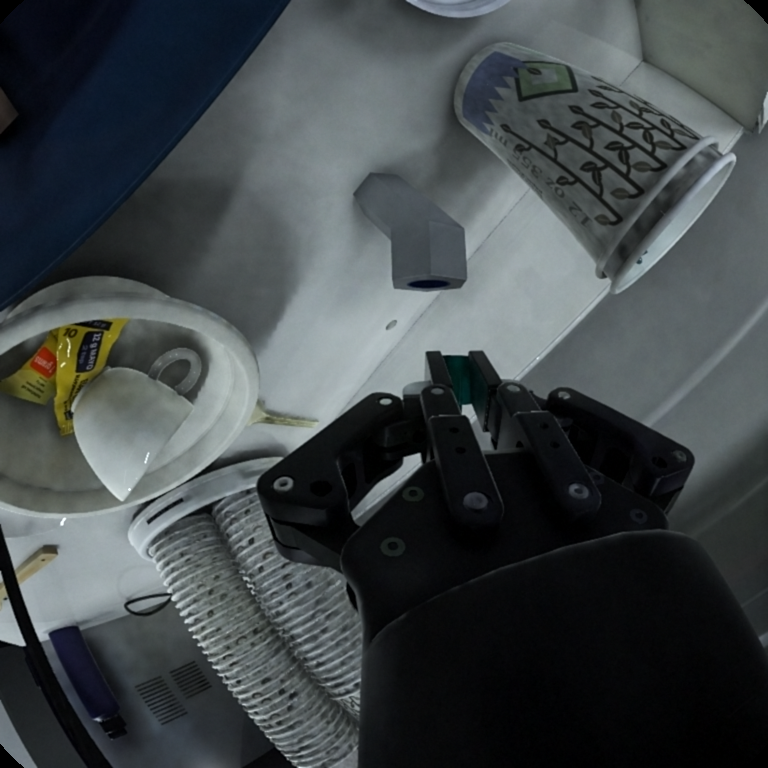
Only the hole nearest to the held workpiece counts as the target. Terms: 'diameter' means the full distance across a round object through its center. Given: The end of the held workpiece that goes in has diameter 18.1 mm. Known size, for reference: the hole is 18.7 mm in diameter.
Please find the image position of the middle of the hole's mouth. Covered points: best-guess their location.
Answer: [428, 284]

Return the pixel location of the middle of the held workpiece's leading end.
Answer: [454, 355]

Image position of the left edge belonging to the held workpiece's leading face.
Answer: [438, 355]

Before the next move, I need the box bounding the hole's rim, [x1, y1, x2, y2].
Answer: [409, 280, 448, 288]

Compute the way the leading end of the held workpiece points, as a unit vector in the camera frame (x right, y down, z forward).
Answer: [0.01, -1.00, -0.04]

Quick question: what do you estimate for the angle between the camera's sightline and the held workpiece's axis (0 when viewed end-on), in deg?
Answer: 88°

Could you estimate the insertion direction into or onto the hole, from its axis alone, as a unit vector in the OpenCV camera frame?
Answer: [-0.02, -1.00, -0.06]

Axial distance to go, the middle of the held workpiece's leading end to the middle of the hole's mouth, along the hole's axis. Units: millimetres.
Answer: 34.5 mm

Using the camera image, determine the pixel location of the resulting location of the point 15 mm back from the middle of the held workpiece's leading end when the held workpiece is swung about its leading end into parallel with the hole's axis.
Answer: [454, 387]

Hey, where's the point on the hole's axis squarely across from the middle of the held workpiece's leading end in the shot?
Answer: [430, 355]

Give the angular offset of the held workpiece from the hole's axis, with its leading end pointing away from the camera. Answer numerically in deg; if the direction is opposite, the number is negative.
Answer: 1

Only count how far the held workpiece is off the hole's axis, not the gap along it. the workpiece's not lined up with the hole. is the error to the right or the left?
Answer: to the right

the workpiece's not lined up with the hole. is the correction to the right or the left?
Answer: to the left

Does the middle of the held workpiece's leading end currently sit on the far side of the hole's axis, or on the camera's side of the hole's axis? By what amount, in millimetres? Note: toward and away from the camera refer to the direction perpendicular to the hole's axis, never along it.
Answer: Unclear from this view: probably between 4.0 mm to the camera's side and 6.0 mm to the far side. A closer look or another angle would help.

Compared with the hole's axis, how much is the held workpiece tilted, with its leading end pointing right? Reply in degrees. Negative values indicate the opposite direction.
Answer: 2

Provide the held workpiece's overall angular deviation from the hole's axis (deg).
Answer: 2°
